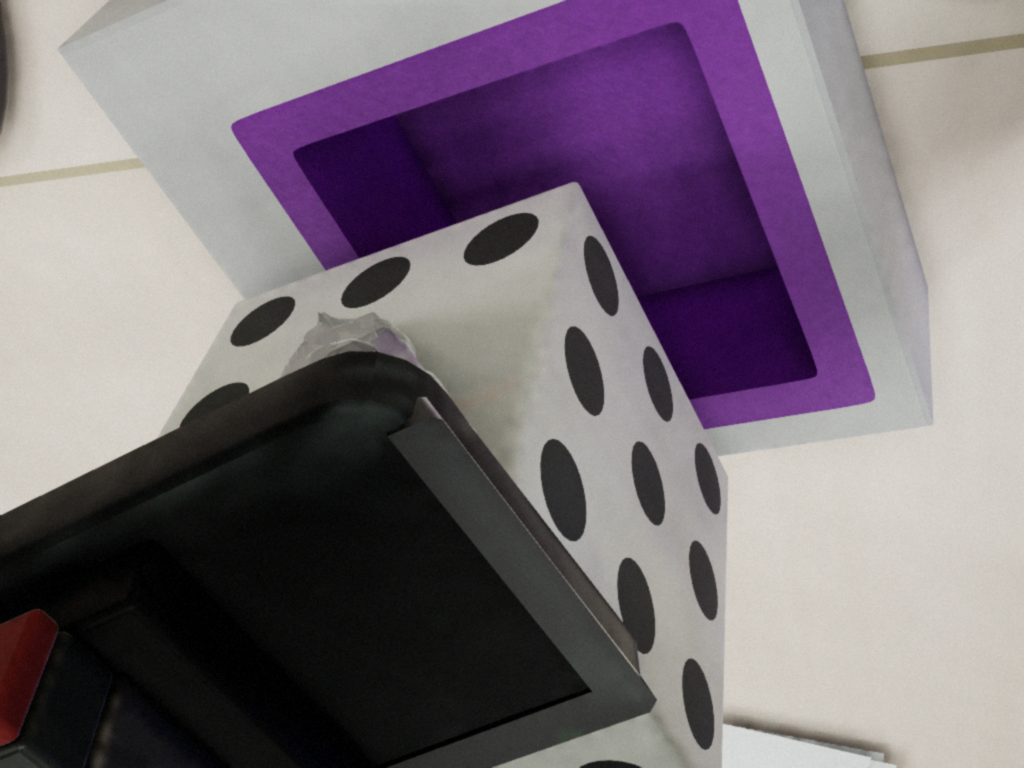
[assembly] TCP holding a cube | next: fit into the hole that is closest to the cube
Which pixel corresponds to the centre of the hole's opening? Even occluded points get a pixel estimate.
(559, 265)
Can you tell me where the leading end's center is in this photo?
(487, 390)
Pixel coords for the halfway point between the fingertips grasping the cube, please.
(481, 500)
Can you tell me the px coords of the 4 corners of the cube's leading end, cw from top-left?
(233, 300), (578, 175), (730, 476), (420, 546)
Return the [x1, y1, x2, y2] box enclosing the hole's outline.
[288, 18, 820, 436]
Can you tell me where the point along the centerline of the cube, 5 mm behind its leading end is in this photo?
(481, 411)
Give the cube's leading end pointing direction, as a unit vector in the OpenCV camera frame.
[0.16, -0.64, 0.75]
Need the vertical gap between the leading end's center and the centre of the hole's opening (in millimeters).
12.5 mm
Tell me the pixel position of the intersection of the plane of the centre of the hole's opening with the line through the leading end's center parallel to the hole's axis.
(506, 336)
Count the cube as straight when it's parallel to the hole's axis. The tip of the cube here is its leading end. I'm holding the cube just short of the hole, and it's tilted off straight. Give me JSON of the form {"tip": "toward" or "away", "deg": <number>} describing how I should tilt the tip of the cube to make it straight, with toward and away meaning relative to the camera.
{"tip": "toward", "deg": 5}
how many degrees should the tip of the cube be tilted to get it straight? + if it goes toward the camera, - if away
+5°
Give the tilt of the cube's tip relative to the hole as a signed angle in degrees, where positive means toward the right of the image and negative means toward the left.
-3°
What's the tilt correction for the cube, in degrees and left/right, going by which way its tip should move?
3° right
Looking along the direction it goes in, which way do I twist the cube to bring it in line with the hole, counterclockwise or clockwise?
Twist it 2° clockwise.
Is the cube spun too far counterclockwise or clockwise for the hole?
Counterclockwise
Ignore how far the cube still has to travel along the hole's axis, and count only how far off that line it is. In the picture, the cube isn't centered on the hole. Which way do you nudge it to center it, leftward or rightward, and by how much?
Rightward, 4.1 mm
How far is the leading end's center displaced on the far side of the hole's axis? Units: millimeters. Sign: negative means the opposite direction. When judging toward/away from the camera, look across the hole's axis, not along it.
17.2
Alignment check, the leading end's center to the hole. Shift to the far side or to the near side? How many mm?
Near side, 17.2 mm
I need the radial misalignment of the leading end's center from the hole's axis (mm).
17.7 mm
